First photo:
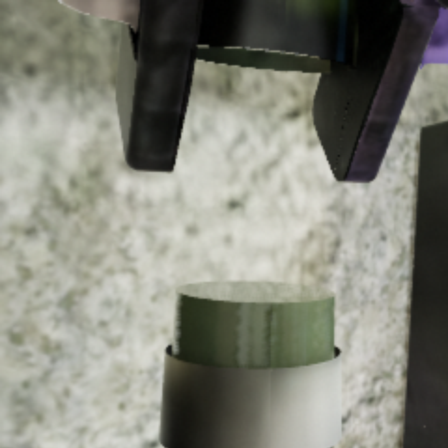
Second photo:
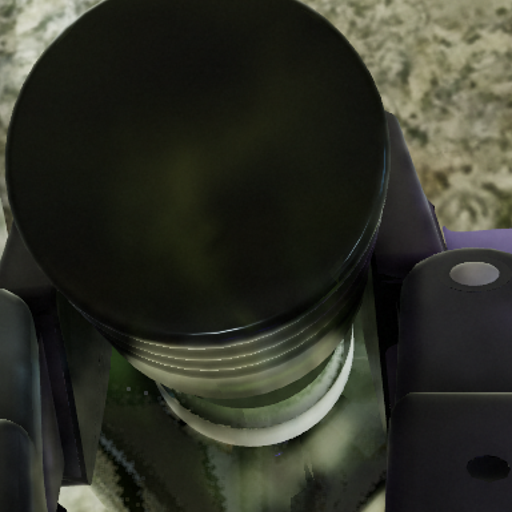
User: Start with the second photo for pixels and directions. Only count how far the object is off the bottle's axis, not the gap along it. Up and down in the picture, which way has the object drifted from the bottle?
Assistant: Down
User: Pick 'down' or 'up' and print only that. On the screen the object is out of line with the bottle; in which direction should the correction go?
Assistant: up
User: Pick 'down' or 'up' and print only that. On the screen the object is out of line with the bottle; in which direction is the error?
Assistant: down
